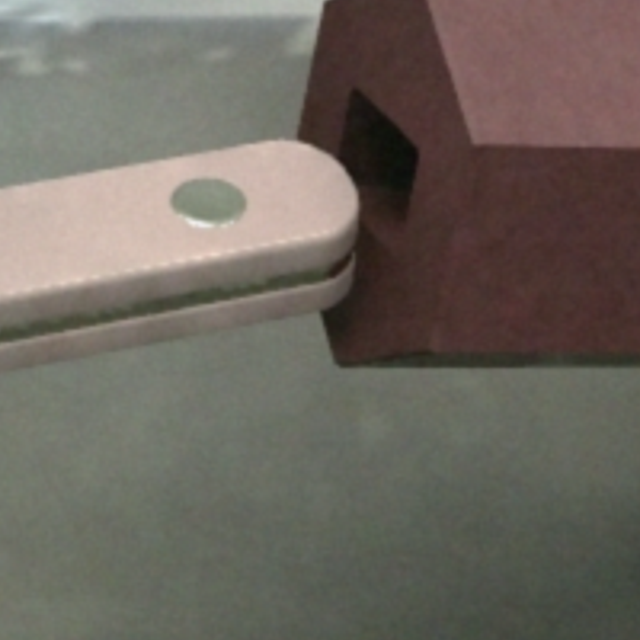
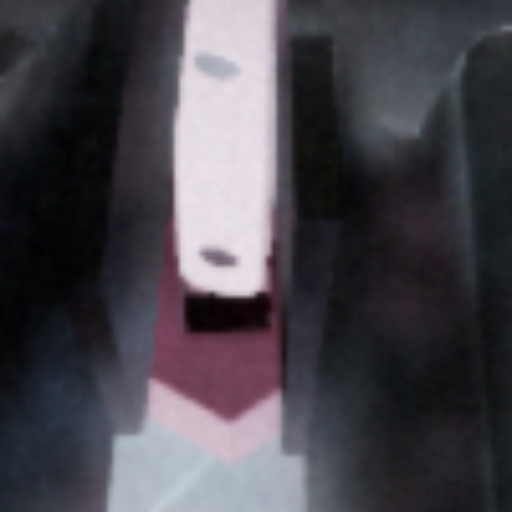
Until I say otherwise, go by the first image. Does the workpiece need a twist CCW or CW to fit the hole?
It needs a 14.7° twist CCW.
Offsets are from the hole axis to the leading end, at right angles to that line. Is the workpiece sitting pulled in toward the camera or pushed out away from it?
Pushed out away from the camera, 1 mm.
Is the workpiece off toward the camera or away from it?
away
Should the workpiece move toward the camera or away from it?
toward
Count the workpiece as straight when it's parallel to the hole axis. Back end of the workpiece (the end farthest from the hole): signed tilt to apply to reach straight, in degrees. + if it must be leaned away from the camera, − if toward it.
-5.6°
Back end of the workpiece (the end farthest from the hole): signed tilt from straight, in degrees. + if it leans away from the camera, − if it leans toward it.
5.6°
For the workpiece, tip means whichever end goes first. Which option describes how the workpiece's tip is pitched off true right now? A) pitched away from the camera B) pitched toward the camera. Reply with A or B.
B
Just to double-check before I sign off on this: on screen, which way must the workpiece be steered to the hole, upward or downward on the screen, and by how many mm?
Upward, 3 mm
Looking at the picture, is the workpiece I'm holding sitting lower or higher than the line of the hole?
lower
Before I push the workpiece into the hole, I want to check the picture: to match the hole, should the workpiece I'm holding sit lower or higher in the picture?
higher
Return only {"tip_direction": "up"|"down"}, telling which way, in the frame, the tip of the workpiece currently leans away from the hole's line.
{"tip_direction": "up"}
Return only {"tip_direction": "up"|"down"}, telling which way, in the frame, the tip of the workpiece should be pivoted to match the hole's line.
{"tip_direction": "down"}
